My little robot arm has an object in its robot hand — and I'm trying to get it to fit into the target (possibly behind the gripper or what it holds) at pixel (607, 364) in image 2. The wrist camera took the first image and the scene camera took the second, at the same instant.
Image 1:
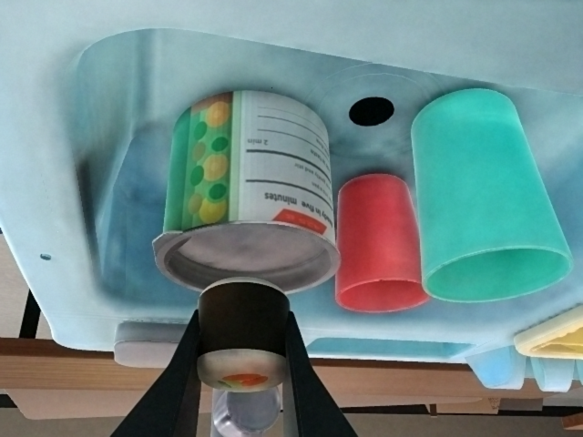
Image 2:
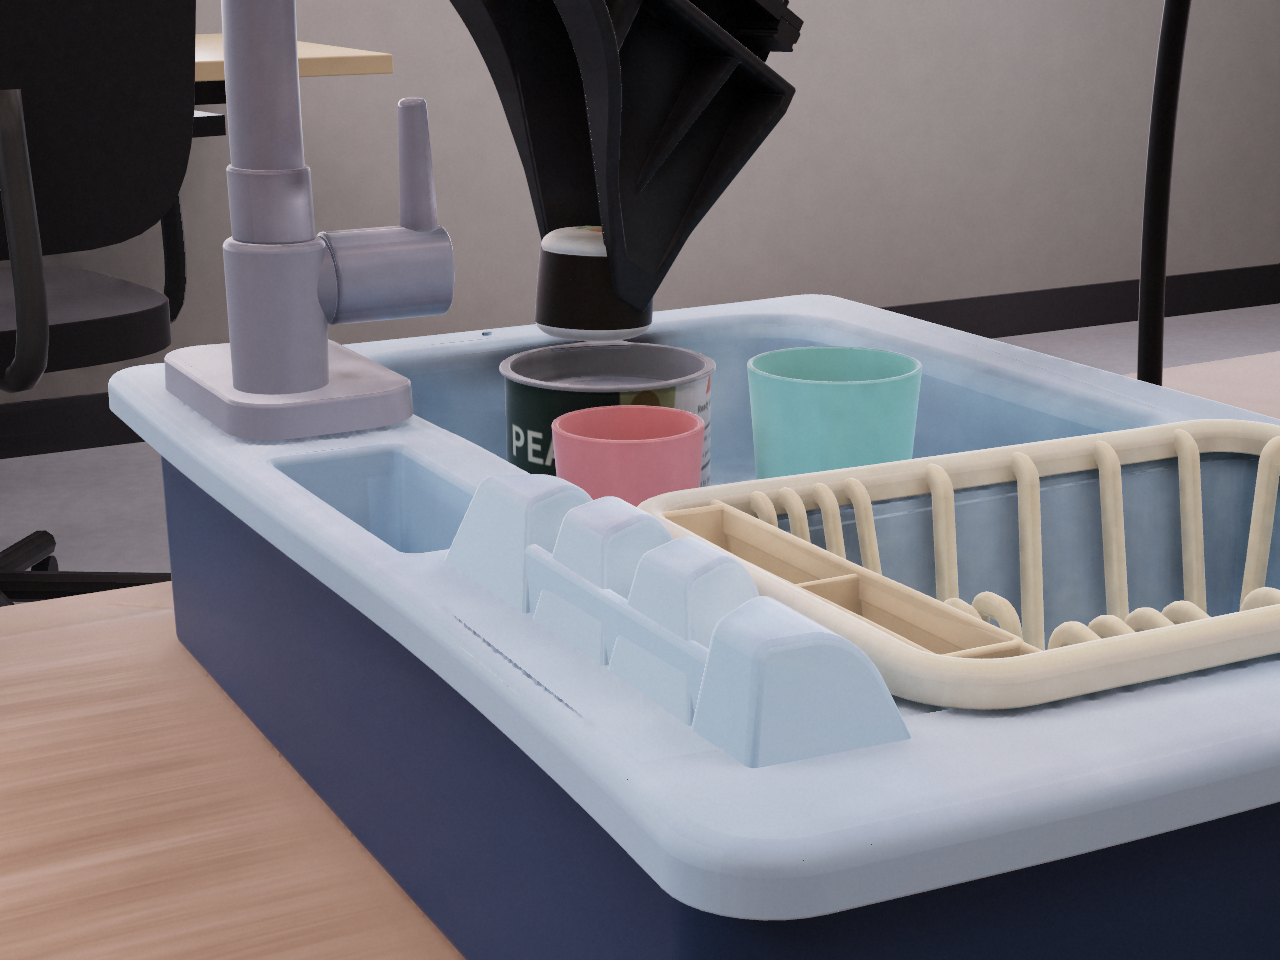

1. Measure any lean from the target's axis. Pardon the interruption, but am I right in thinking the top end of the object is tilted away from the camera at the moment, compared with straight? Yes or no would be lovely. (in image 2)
Yes
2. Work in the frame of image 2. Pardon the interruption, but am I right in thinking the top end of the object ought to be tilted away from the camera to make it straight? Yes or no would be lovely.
No
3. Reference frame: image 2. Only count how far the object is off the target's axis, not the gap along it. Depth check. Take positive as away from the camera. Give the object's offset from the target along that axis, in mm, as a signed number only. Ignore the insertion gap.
-1.3
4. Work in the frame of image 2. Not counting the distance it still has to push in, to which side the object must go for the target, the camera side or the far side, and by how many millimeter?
To the far side, 1.3 mm.
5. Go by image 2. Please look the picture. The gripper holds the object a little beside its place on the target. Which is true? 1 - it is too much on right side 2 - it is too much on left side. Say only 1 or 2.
2
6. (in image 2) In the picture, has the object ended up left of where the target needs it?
Yes
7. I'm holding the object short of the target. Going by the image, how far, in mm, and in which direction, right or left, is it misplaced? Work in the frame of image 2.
4.6 mm, left
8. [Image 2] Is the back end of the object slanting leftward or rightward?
It slants rightward.
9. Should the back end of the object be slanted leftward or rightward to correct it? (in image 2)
It should be slanted leftward.
